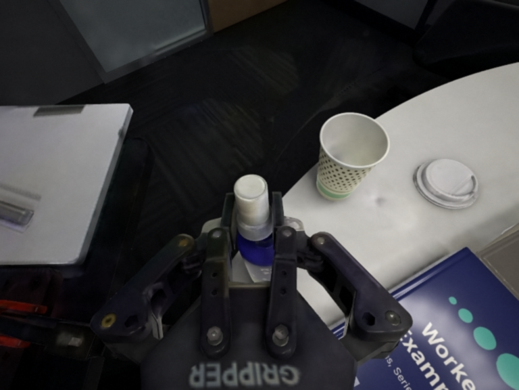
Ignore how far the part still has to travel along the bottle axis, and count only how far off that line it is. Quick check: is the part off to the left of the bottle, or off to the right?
It's off to the left.
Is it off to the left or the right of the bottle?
left
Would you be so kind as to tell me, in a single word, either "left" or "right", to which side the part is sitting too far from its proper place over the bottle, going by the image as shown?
left
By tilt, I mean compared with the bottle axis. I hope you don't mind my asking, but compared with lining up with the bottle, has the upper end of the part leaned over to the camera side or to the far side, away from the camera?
Far side
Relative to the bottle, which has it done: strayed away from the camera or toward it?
toward
